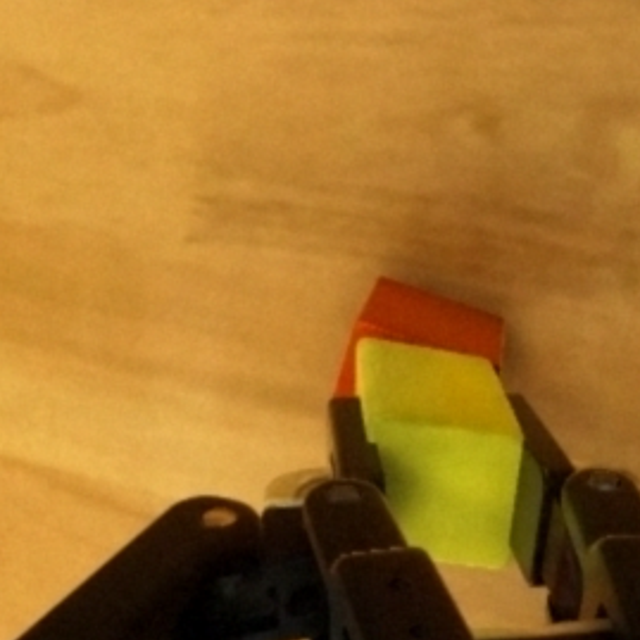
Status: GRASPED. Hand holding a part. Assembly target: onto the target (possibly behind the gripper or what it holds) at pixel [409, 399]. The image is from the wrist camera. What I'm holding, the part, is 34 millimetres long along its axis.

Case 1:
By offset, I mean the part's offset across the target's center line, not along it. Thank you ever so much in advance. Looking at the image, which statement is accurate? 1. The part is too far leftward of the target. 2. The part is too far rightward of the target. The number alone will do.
2
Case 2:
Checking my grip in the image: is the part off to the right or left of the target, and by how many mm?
Right, 3.0 mm
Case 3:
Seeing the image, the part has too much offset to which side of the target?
The right
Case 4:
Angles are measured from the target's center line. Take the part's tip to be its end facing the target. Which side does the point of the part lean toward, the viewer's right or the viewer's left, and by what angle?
The viewer's left, 14°
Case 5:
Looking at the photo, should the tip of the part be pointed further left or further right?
It should be pointed further right.
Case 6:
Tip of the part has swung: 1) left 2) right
1
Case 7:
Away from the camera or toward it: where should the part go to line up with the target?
Away from it
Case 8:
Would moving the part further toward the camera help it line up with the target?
No
